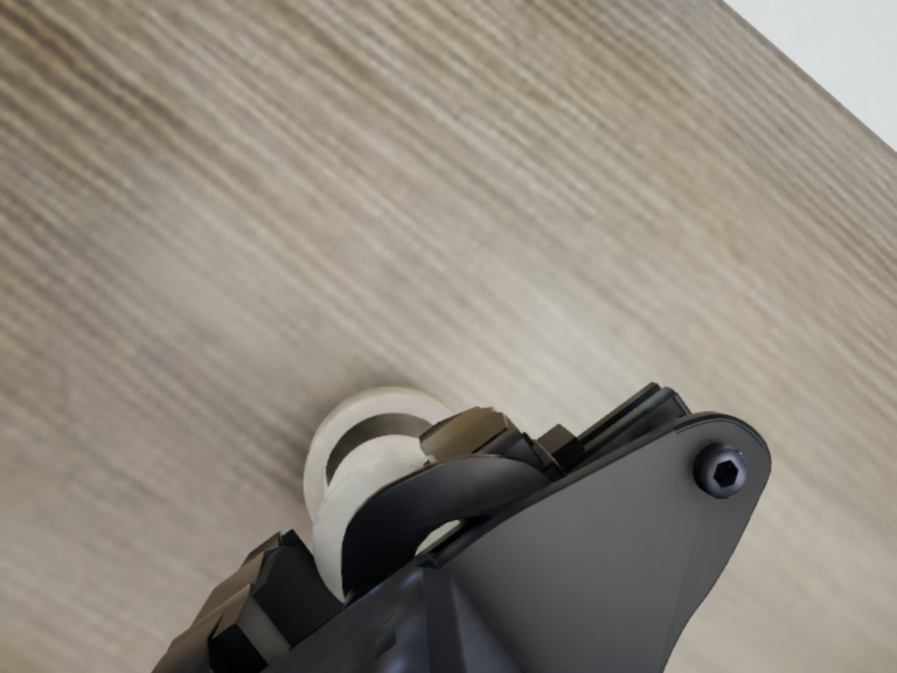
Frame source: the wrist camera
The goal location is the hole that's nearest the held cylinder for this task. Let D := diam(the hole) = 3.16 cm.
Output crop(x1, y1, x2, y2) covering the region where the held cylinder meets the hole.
crop(220, 330, 510, 620)
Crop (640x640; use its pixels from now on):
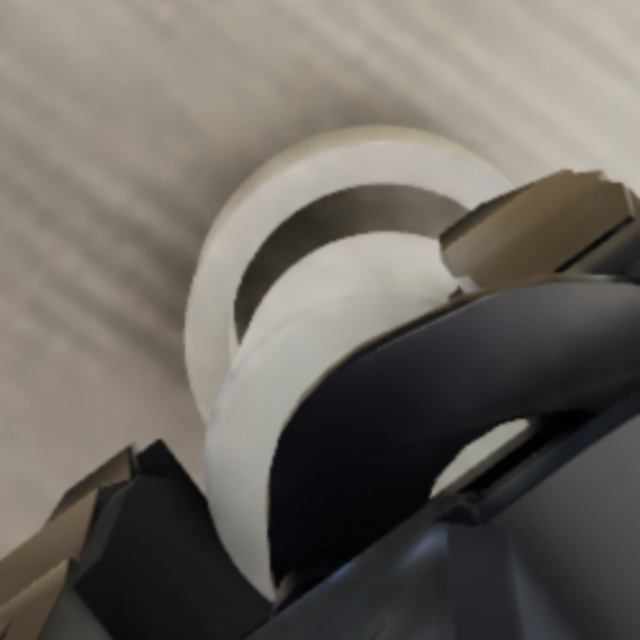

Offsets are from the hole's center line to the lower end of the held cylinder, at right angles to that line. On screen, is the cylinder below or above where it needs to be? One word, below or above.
below

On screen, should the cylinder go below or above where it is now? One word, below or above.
above

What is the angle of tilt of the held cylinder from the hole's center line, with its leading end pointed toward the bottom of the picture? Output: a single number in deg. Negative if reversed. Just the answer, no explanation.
0.7
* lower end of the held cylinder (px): [386, 376]
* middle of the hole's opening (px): [383, 335]
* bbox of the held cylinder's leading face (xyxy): [239, 231, 532, 520]
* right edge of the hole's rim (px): [535, 331]

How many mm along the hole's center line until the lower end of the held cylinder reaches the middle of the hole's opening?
Unclear when looking along the axis: probably 0 to 17 mm. A side view would help.
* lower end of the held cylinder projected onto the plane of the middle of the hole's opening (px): [380, 351]
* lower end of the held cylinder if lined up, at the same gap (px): [389, 359]
